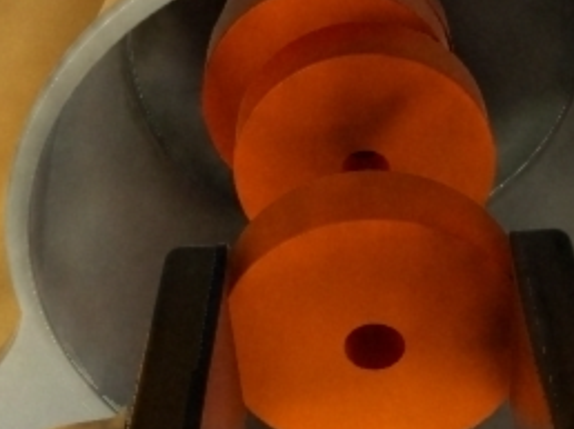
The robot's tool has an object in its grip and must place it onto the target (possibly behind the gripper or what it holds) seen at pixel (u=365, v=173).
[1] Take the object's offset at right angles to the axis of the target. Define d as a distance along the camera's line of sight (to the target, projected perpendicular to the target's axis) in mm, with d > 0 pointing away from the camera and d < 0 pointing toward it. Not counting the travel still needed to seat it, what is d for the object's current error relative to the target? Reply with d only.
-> 1.9
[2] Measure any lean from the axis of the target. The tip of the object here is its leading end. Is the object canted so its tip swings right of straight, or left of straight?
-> Right
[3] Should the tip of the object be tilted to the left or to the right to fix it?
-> The tip should be tilted to the left.
